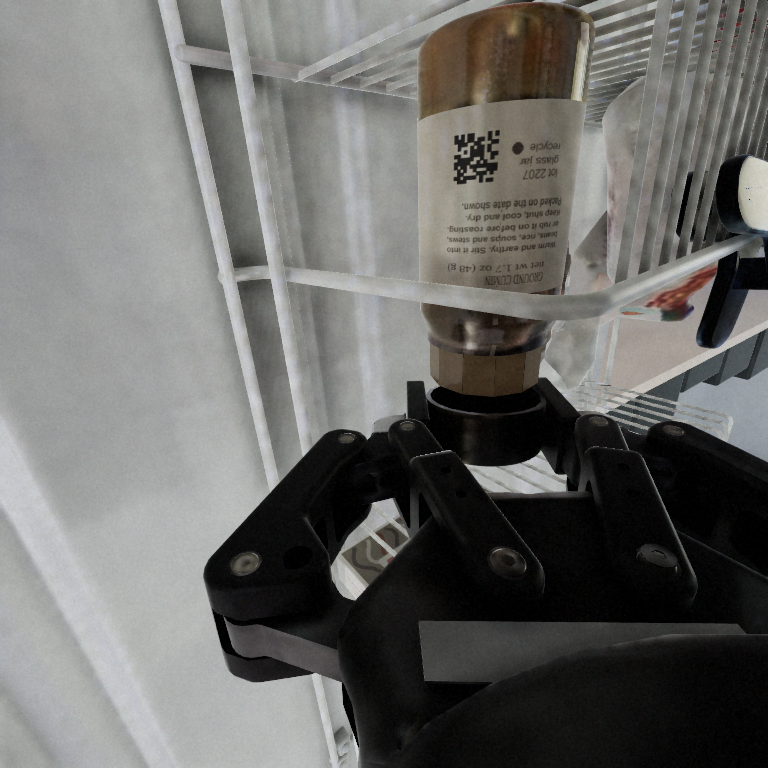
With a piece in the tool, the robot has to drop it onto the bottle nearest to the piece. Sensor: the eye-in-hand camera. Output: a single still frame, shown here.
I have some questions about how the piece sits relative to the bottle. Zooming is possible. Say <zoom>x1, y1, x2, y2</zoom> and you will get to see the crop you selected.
<zoom>370, 300, 560, 490</zoom>
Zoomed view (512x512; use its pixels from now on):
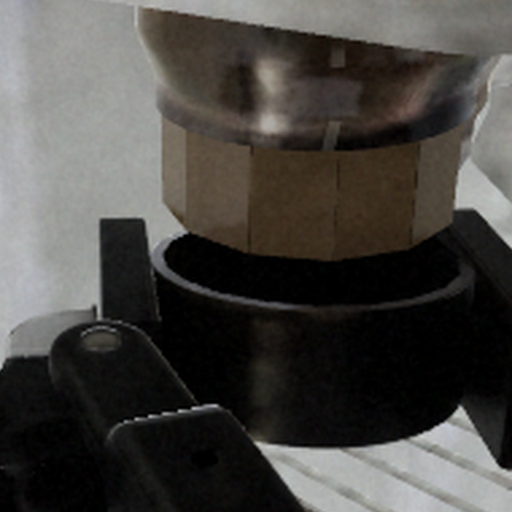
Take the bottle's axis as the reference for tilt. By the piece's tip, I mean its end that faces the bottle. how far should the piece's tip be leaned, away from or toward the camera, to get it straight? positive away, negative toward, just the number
-9°
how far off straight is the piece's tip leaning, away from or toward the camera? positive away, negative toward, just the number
+9°
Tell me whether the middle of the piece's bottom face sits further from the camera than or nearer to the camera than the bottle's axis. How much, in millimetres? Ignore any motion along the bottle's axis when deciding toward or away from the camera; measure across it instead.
0 mm
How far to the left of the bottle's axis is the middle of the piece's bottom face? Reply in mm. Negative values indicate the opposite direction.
-1
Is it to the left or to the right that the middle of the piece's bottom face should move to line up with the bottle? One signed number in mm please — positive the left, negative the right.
1
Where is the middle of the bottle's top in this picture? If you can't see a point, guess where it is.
(305, 198)
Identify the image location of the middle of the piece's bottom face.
(307, 256)
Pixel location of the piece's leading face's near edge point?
(304, 311)
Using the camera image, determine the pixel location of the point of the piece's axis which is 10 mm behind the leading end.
(304, 323)
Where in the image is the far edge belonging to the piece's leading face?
(308, 215)
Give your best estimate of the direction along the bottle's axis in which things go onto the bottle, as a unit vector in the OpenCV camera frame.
[-0.06, -0.91, -0.41]
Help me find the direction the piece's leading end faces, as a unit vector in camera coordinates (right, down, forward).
[-0.03, -0.96, -0.27]
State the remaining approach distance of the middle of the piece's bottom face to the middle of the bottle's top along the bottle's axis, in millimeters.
9 mm
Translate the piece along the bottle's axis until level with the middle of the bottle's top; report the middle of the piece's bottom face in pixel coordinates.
(309, 198)
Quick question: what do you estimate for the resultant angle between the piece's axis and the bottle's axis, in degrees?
9
